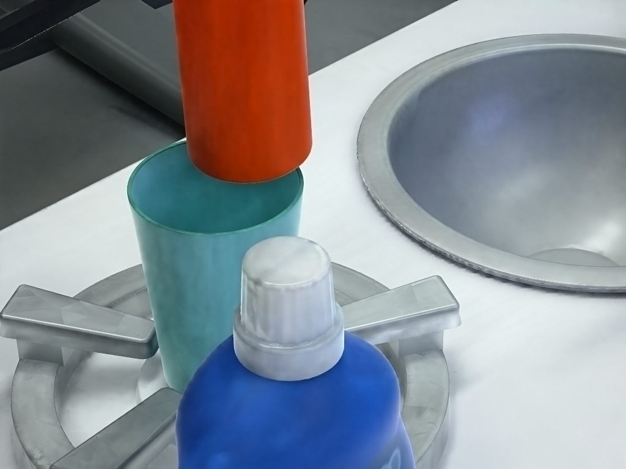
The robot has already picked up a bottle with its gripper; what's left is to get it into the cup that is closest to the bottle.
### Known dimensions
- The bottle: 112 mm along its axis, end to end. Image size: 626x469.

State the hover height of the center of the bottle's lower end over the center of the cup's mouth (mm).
3.8
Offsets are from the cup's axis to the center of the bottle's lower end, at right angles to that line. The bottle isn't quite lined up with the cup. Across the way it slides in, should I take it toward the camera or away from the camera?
toward
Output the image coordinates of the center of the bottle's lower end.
(250, 148)
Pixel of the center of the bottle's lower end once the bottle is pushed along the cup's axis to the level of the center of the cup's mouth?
(250, 160)
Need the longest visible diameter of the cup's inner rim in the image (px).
168
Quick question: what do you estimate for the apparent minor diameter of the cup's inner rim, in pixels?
94
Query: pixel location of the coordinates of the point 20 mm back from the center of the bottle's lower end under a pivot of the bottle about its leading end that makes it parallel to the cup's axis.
(247, 87)
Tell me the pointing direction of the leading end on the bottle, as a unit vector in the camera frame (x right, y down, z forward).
[0.04, 0.79, 0.61]
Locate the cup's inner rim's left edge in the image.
(130, 187)
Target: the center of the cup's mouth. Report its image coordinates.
(215, 183)
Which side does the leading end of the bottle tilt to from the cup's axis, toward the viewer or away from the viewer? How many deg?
1° away
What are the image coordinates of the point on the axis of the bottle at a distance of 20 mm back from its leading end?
(245, 88)
